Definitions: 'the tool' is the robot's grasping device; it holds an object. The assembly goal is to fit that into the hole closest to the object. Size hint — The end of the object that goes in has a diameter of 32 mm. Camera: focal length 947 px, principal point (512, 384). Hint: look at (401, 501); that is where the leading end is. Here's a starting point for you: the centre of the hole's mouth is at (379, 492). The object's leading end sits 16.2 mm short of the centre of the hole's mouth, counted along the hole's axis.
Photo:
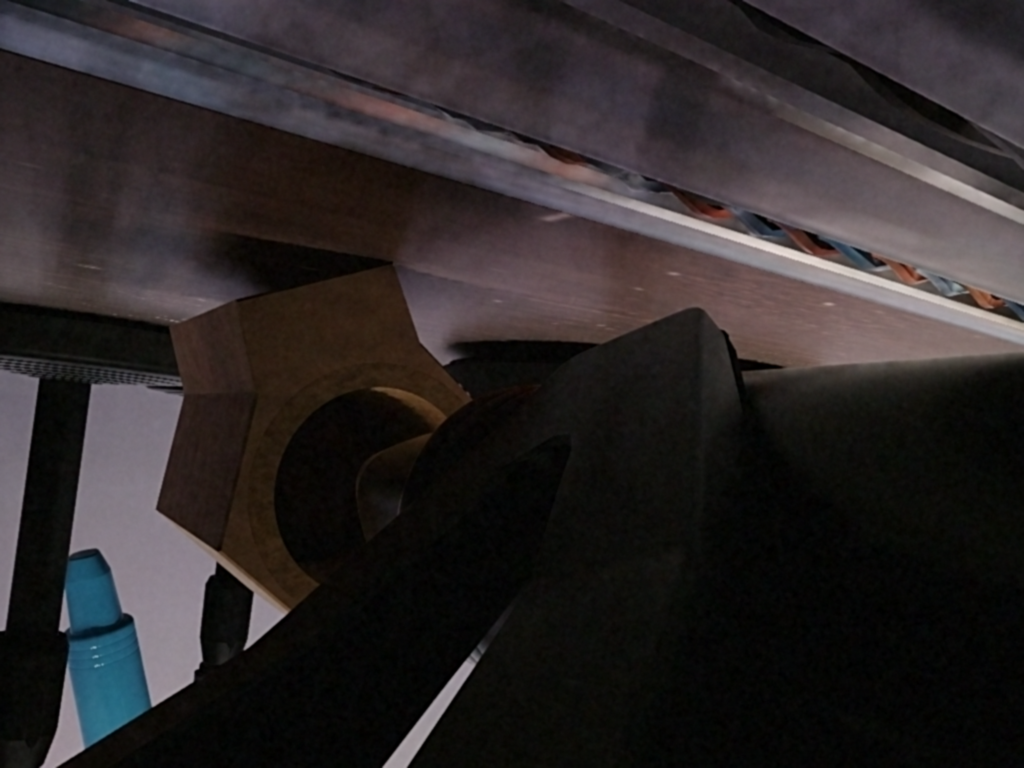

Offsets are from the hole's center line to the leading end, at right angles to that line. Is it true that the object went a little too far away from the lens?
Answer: No
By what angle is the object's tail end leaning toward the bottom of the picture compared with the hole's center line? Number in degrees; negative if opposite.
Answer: -1
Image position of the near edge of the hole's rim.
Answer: (278, 467)
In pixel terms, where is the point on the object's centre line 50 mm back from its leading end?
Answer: (593, 541)
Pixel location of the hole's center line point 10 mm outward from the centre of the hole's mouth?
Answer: (402, 498)
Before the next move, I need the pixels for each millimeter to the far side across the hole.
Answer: 5.8
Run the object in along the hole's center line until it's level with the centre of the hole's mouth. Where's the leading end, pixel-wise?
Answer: (364, 492)
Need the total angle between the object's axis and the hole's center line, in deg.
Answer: 1 deg
